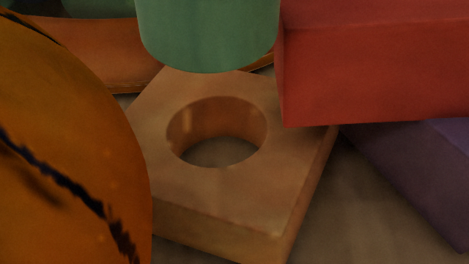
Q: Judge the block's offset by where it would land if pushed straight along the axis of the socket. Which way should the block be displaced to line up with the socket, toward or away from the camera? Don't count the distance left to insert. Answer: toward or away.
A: away
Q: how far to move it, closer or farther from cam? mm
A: farther, 18.9 mm
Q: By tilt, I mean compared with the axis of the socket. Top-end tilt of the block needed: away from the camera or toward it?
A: The top end needs tilting 7° away from the camera.
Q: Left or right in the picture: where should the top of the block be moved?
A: Left
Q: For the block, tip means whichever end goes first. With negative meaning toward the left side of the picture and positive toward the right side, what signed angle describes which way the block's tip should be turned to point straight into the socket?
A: +2°
